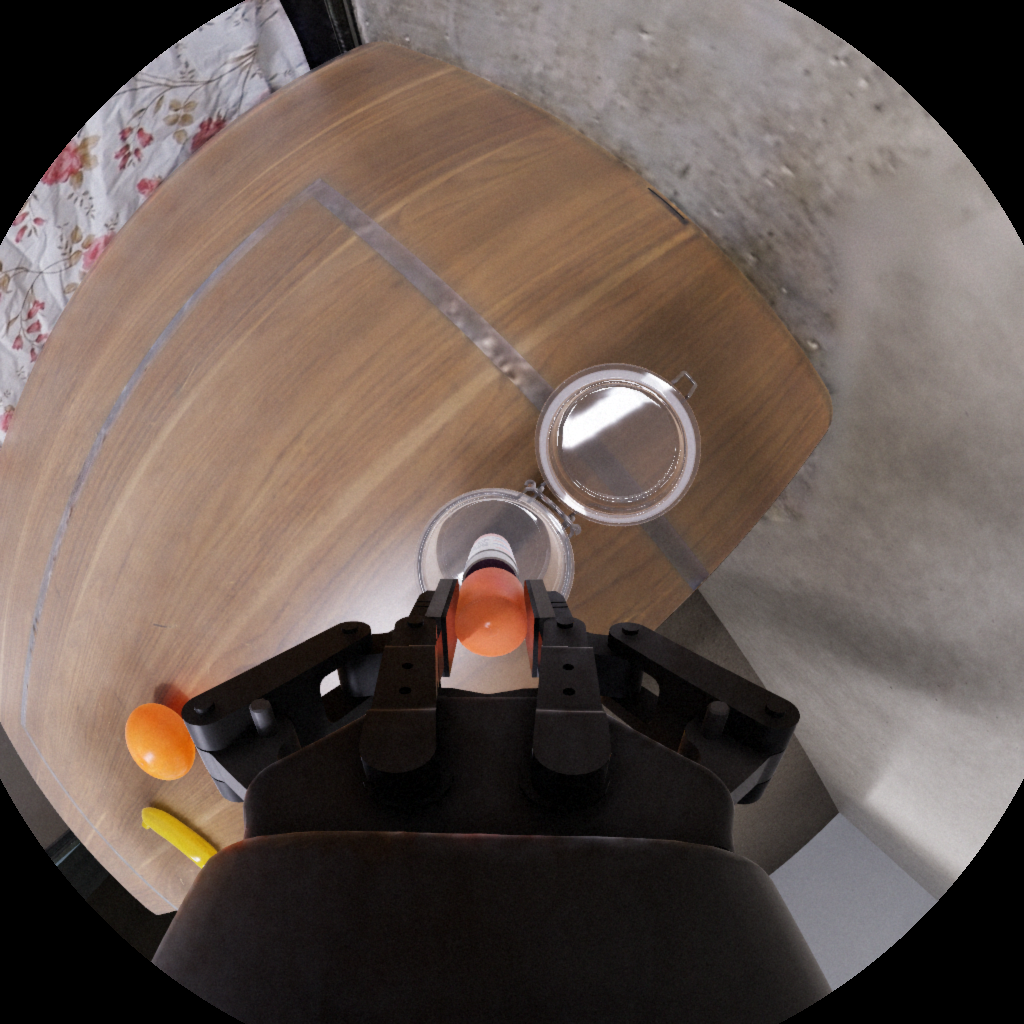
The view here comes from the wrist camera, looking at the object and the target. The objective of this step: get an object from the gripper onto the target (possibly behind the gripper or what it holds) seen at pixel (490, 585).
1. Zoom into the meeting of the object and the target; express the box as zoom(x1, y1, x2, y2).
zoom(420, 520, 550, 650)
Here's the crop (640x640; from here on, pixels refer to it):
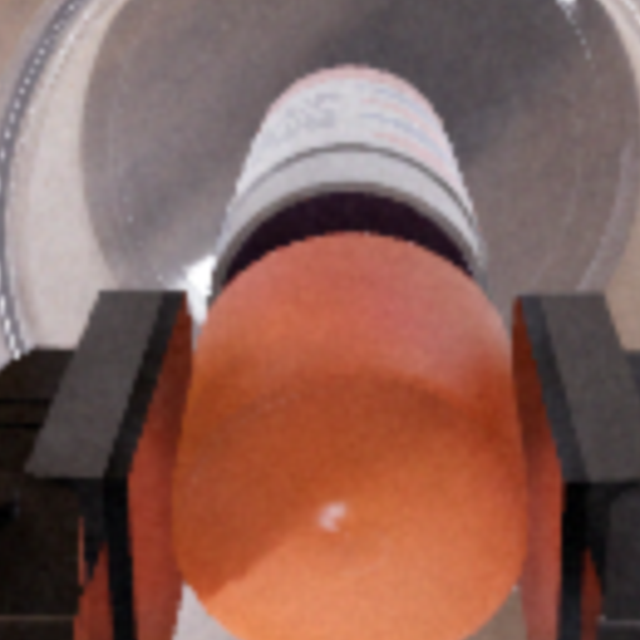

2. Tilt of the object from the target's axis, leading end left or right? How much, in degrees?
Right, 1°

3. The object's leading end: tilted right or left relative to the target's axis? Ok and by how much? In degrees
Right, 1°

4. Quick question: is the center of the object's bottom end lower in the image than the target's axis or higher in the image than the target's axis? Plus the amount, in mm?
Lower, 3.9 mm

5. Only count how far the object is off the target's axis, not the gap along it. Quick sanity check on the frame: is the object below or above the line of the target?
Below

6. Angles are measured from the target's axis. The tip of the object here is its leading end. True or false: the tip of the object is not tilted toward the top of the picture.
False

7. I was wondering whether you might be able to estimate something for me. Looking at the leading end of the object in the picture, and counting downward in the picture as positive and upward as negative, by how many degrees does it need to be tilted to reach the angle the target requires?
+13°

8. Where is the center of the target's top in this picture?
[348, 323]

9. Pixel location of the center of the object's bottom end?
[353, 380]

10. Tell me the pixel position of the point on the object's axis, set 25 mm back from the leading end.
[349, 535]

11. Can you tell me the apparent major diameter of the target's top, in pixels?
290 px

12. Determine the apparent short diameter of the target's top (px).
277 px

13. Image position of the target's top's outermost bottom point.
[350, 462]

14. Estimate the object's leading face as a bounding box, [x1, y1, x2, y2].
[193, 233, 514, 516]

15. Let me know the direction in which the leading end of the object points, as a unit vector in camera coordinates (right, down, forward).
[-0.04, -0.26, 0.97]

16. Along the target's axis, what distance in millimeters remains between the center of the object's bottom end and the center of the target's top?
Can't tell exactly from nearly end-on: about 0 to 9 mm. A side view would help.

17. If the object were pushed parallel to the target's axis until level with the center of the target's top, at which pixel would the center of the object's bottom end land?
[353, 366]
